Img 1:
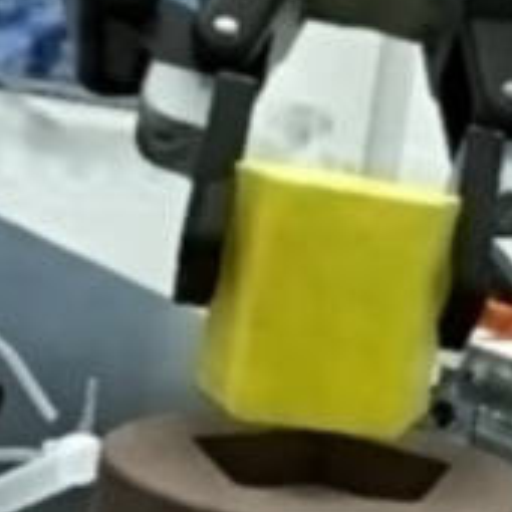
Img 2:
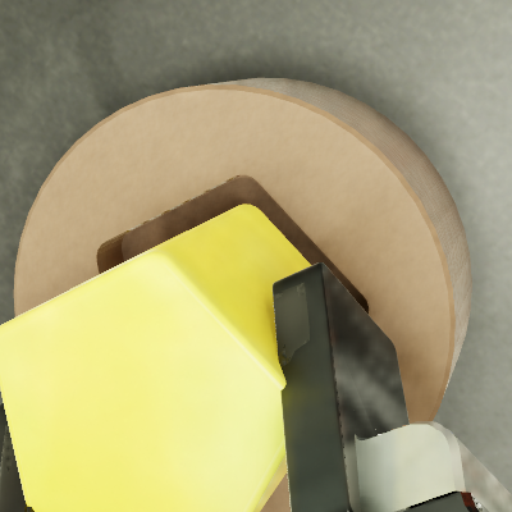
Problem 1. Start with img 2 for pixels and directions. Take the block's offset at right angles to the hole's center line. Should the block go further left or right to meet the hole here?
left
